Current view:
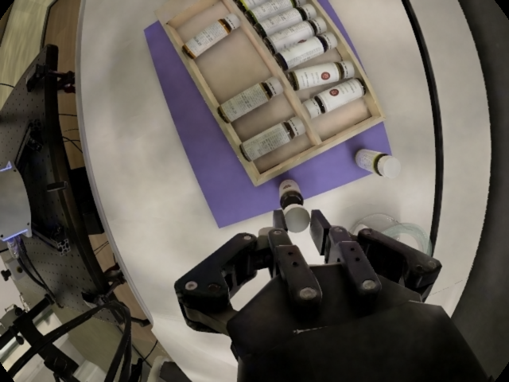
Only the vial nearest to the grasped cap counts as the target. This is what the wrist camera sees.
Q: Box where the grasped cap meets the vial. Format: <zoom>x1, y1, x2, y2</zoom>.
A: <zoom>250, 150, 350, 250</zoom>
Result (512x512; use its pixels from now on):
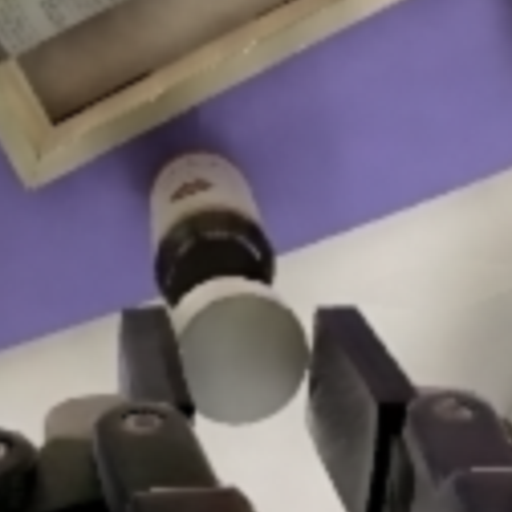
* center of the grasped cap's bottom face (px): [228, 338]
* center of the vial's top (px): [218, 284]
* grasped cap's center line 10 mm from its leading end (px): [238, 354]
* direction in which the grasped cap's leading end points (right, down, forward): [0.03, -0.14, 0.99]
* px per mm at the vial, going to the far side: 5.0
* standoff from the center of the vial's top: 27.5 mm
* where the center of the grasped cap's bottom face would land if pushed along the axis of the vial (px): [217, 283]
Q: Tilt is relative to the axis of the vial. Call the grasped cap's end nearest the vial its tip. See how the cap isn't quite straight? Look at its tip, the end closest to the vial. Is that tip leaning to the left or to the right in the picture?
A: Left
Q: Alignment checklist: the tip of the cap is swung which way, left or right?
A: left
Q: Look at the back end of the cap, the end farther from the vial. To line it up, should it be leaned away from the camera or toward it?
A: Away
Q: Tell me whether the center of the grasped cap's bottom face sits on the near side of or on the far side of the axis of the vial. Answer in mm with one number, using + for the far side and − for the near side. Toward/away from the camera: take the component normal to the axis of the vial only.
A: -0.2
